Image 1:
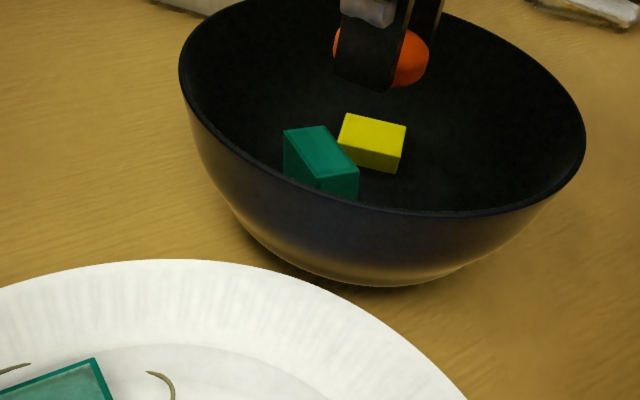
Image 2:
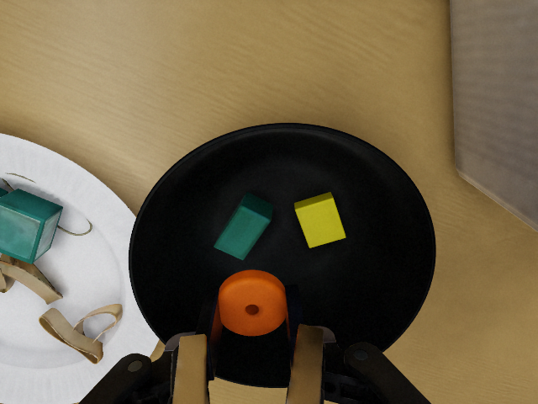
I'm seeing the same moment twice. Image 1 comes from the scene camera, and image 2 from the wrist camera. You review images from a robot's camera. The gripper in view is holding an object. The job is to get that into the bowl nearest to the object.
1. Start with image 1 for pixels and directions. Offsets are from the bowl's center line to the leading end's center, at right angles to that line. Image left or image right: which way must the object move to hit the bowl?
Image right

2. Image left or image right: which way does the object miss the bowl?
Image left

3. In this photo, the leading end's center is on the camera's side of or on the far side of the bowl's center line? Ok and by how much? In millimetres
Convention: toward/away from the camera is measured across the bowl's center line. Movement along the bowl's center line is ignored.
17.0 mm to the camera's side

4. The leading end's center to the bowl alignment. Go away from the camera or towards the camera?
Away

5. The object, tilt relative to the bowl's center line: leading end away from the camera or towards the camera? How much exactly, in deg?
1 degree away

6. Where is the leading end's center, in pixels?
[377, 63]

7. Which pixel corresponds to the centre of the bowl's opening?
[385, 78]

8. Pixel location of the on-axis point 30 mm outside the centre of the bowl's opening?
[402, 11]

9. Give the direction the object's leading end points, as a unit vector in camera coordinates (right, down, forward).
[-0.18, 0.73, 0.66]

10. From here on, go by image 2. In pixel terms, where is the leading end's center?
[252, 297]

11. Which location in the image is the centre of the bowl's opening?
[284, 277]

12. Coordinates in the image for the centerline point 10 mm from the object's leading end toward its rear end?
[252, 310]

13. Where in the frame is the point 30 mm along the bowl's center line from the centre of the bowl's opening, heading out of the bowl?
[288, 313]

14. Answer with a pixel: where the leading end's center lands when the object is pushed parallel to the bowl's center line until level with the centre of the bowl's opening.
[252, 280]

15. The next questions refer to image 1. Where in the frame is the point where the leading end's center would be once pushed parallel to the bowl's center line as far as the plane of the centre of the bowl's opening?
[369, 95]
